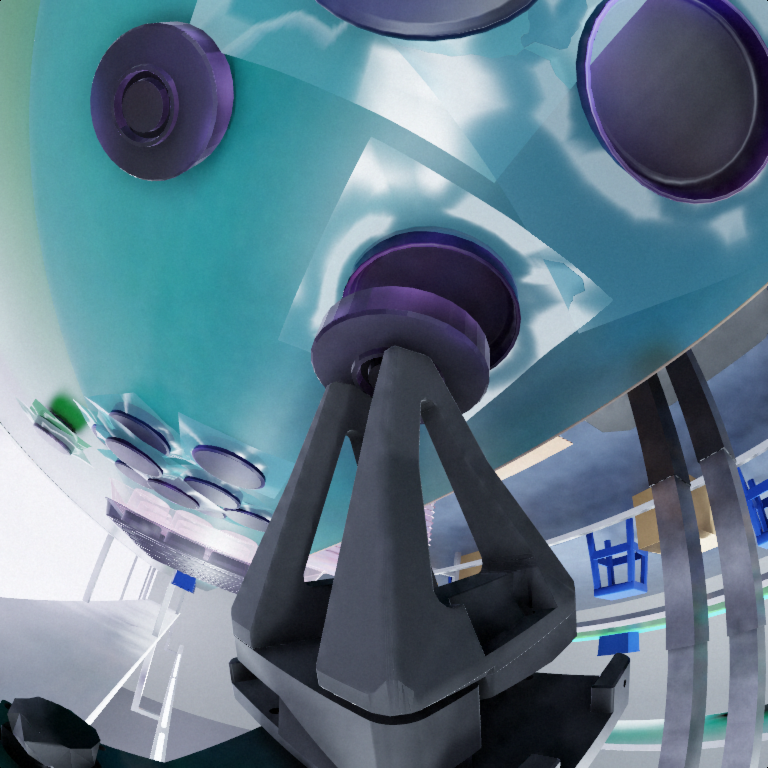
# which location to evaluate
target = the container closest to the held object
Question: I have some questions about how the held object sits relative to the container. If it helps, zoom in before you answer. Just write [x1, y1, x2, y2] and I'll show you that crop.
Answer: [170, 160, 570, 560]
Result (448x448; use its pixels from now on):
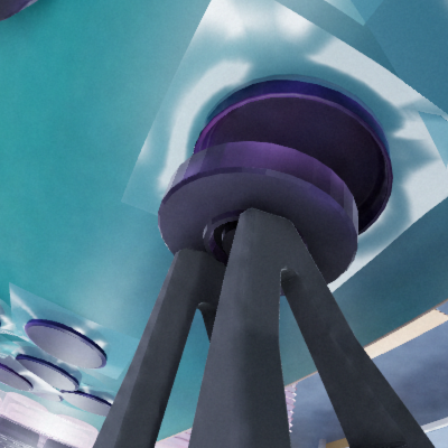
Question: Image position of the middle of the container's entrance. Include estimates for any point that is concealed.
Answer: (290, 183)
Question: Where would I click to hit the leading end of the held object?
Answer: (261, 212)
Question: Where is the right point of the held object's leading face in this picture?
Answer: (353, 229)
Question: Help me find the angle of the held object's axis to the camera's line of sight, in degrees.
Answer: 49.1°
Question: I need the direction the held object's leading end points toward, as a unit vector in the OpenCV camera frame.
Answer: [0.18, -0.80, 0.57]
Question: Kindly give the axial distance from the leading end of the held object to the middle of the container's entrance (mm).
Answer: 11.7 mm
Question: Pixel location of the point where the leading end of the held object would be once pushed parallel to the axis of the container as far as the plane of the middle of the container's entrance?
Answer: (266, 186)
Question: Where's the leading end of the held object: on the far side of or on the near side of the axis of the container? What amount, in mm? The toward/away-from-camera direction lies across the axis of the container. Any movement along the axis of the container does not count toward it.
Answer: far side, 2.6 mm
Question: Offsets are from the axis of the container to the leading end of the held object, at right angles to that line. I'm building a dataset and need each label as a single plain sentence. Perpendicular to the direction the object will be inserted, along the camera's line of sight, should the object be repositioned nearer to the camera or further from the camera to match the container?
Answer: It should be repositioned nearer to the camera.
